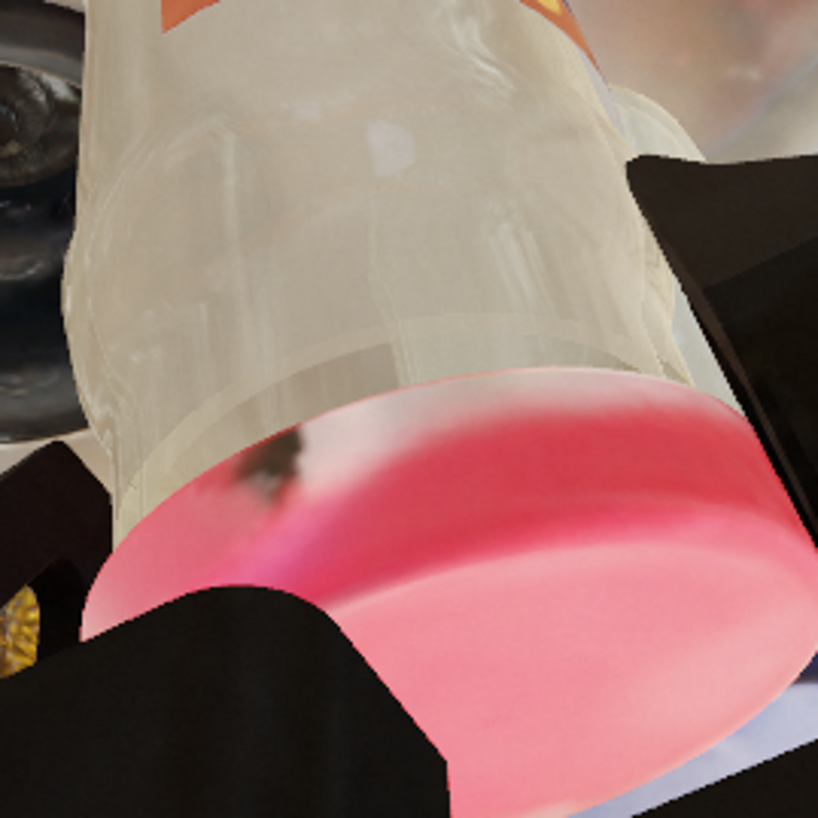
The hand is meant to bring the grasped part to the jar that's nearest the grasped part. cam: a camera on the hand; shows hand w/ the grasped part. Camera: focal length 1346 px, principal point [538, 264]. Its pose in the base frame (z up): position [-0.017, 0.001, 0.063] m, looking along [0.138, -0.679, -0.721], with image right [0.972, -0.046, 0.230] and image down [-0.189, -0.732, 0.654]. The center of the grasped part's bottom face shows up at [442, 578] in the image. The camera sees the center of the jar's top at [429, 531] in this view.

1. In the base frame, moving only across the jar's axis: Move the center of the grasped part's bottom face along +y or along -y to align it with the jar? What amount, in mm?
-y, 0.1 mm
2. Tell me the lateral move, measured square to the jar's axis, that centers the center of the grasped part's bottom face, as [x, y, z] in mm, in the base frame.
[-0.3, -0.1, 0.0]
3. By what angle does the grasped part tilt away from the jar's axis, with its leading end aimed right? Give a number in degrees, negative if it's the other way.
-1
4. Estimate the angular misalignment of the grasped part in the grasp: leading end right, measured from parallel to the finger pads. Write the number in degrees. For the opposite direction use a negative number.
0
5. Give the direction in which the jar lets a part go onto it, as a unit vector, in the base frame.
[0.00, 0.00, -1.00]
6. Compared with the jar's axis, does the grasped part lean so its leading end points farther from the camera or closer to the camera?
Closer
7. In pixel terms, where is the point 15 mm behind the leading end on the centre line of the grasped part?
[475, 713]
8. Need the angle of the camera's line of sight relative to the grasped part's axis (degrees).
61°
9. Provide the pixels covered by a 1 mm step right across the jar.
9.5
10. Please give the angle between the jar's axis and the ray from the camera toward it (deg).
53°
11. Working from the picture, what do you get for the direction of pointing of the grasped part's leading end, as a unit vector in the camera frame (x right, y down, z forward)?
[-0.25, -0.71, 0.65]
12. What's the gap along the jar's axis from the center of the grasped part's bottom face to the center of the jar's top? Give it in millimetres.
6.1 mm
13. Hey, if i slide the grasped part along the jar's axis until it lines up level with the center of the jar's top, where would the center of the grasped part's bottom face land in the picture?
[432, 530]
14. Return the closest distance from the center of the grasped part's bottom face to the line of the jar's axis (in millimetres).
0.3 mm
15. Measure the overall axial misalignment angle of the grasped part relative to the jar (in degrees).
5°
